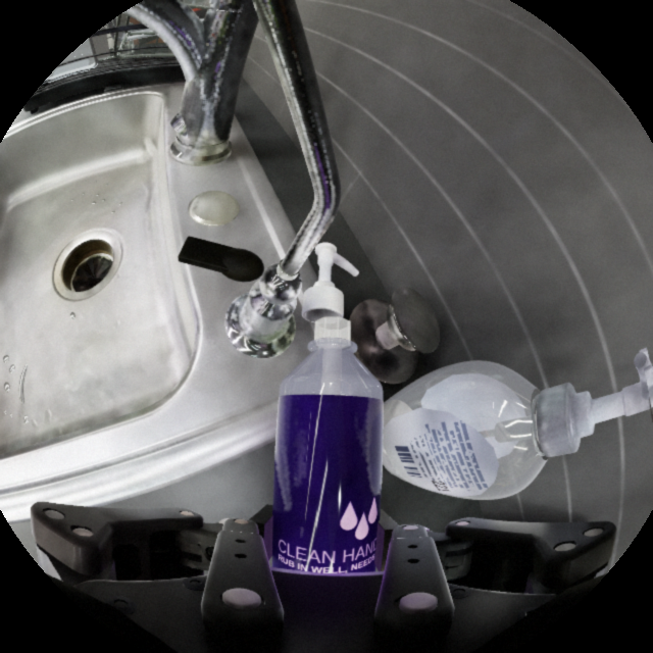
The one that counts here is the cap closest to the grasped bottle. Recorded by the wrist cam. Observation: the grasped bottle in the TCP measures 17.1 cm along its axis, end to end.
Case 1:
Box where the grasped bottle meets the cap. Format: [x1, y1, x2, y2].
[190, 220, 420, 450]
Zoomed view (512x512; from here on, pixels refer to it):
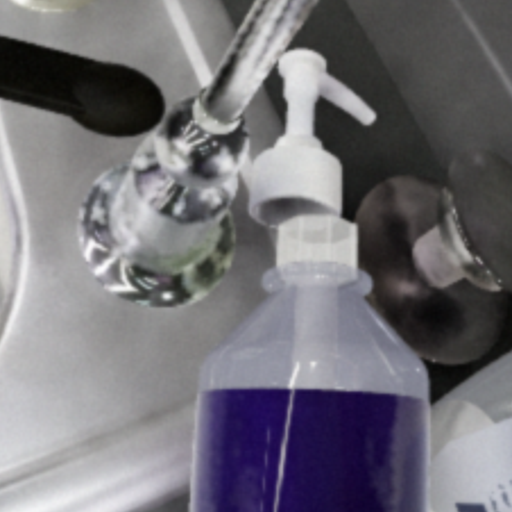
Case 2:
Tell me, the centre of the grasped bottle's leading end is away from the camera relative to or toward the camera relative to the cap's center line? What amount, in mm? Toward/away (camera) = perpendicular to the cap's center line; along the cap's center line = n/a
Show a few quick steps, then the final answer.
Leading end at (318, 231), cap at (294, 214)
Gap along the axis ≈ 11.5 mm
Pushed straight in, it lands at (320, 185)
Its miss has a component of 30.2 px toward the camera
Scale that way ≈ 1.74 px/mm
Offset = 30.2 / 1.74 = 17.4 mm
So: Toward, 17.4 mm
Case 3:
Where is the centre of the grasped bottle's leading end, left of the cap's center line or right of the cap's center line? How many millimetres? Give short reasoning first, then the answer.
Leading end at (318, 231), cap at (294, 214)
Gap along the axis ≈ 11.5 mm
Pushed straight in, it lands at (320, 185)
Its miss has a component of 24.6 px right
Scale that way ≈ 4.04 px/mm
Offset = 24.6 / 4.04 = 6.1 mm
So: Right, 6.1 mm
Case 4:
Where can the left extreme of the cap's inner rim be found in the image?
(256, 212)
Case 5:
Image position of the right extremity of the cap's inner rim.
(332, 216)
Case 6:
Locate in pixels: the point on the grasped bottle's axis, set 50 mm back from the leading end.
(310, 459)
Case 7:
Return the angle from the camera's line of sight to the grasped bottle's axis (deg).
67°
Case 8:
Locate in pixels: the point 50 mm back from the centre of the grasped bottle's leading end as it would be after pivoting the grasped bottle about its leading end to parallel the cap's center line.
(308, 459)
